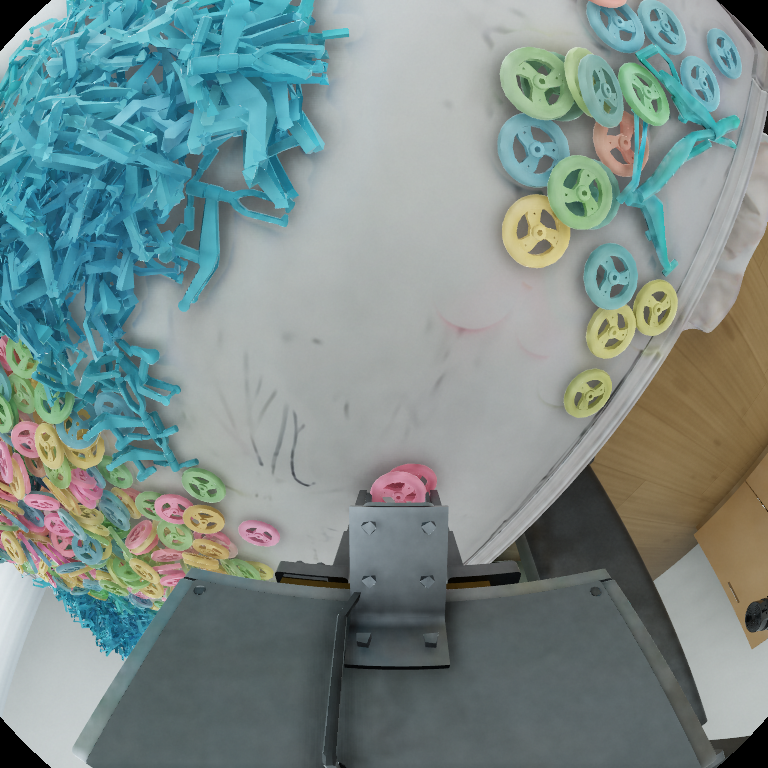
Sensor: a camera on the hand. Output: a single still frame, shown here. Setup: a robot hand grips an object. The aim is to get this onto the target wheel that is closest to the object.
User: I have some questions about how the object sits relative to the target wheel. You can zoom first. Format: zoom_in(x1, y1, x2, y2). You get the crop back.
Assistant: zoom_in(320, 420, 470, 570)
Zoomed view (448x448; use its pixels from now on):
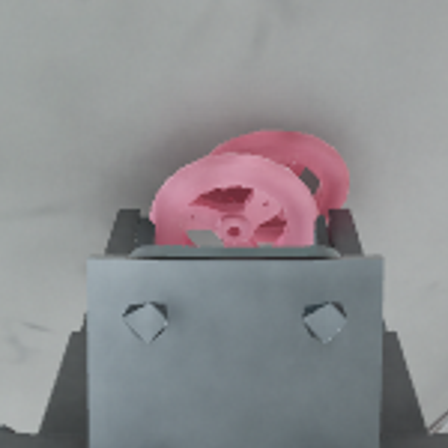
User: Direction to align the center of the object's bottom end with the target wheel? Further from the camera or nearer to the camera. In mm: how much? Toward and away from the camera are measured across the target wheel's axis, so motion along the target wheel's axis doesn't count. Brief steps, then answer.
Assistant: Leading end at (234, 214), target wheel at (271, 199)
Gap along the axis ≈ 5.0 mm
Pushed straight on, it lands at (232, 194)
Its miss has a component of 9.0 px nearer to the camera
Scale that way ≈ 3.39 px/mm
Offset = 9.0 / 3.39 = 2.7 mm
Answer: Further, 2.7 mm
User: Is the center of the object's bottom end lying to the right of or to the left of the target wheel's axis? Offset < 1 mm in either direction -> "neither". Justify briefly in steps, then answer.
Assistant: Leading end at (234, 214), target wheel at (271, 199)
Gap along the axis ≈ 5.0 mm
Pushed straight on, it lands at (232, 194)
Its miss has a component of 38.5 px to the left
Scale that way ≈ 5.31 px/mm
Offset = 38.5 / 5.31 = 7.3 mm
Answer: Left
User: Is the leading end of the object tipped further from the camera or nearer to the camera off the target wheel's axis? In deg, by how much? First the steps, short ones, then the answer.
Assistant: If it were straight, the object would be seen about 50° from end-on
It's seen about 40° from end-on
Its tail end leans 50 - 40 = 10° nearer to the camera, so its leading end points further from the camera
Answer: Further, 10 degrees
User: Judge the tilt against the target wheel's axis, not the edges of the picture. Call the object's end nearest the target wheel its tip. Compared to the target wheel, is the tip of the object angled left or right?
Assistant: Right.
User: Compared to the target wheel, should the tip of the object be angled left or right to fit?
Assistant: Left.
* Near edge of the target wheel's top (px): (267, 145)
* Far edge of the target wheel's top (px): (275, 246)
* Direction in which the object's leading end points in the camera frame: [0.04, -0.38, 0.93]
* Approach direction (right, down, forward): [-0.04, -0.54, 0.84]
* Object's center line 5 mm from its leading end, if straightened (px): (236, 235)
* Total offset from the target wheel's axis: 7.7 mm
